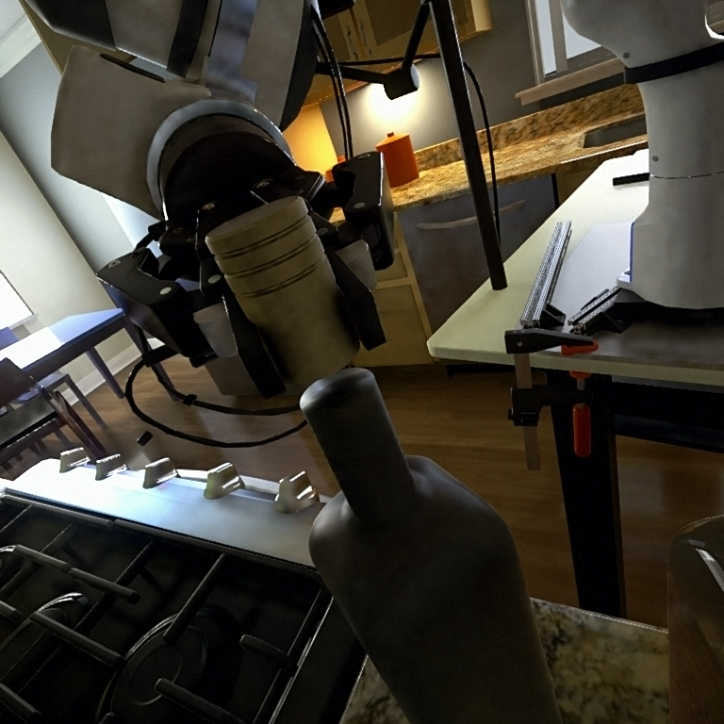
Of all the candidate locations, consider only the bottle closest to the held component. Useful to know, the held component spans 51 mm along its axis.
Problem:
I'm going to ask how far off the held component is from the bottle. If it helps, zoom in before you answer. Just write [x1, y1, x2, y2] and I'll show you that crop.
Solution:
[160, 140, 480, 460]
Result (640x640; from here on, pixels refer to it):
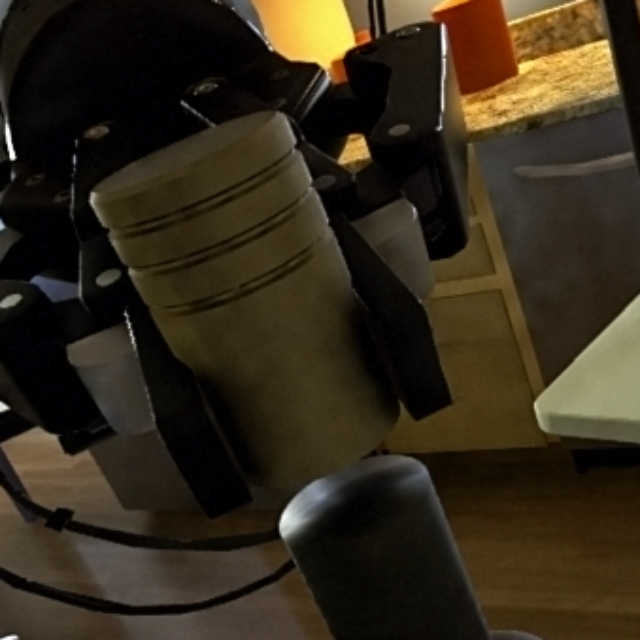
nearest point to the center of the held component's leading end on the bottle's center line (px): [323, 432]
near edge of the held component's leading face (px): [336, 473]
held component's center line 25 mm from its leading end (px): [259, 308]
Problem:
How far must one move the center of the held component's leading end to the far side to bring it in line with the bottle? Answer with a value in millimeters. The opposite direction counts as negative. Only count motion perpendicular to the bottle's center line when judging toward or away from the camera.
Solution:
0.5
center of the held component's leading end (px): [320, 435]
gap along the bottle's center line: 14.7 mm
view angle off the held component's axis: 64°
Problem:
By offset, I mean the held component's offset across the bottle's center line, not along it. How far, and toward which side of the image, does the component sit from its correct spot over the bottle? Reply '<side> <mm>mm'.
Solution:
left 0.8mm
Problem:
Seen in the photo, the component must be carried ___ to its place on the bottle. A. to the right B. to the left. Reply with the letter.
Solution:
A
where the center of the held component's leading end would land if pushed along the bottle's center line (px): [350, 503]
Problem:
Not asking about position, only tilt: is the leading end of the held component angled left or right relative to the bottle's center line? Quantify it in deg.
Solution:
1° right
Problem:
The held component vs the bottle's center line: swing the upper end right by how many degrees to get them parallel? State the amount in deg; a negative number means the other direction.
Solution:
1
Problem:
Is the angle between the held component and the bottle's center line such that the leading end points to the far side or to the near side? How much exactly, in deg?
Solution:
1° to the far side
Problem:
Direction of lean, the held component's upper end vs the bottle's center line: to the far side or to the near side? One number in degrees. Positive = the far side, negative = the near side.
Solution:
-1
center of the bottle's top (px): [353, 500]
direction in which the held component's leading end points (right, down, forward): [0.34, 0.81, 0.48]
